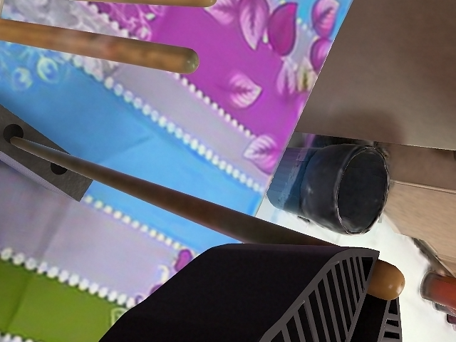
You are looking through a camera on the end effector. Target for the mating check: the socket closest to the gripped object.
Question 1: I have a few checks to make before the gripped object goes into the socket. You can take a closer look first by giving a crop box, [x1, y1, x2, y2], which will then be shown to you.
[0, 90, 100, 190]
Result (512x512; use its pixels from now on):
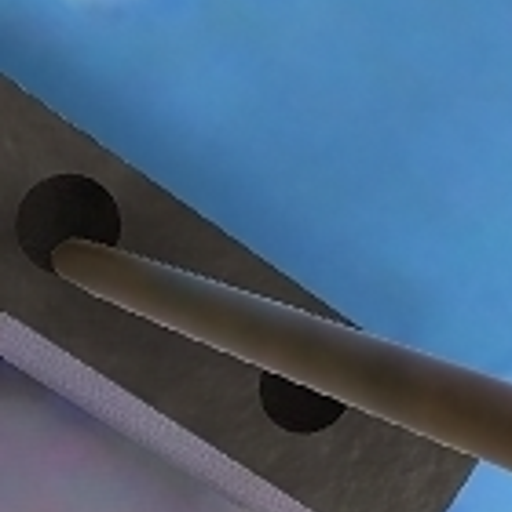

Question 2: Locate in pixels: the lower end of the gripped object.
[67, 256]

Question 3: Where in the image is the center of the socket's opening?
[69, 225]

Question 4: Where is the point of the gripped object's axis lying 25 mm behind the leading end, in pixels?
[148, 286]

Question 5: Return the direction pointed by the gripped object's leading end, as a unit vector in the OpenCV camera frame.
[-0.61, -0.16, 0.77]

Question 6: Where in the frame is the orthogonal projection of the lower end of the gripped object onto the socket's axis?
[76, 226]

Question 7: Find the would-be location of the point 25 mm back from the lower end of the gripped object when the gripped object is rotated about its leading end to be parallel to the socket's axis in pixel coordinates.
[161, 280]

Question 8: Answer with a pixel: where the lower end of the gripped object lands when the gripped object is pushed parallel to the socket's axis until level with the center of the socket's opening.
[60, 255]

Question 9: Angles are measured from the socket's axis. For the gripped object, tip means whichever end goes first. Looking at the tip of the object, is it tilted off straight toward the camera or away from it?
Away

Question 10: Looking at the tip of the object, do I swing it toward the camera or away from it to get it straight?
Toward

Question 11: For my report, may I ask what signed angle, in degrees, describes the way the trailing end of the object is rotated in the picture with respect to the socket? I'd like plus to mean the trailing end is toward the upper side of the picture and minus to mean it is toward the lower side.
-2°

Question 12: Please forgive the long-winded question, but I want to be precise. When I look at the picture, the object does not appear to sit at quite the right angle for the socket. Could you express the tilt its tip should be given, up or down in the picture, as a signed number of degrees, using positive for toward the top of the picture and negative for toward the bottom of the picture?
-2°
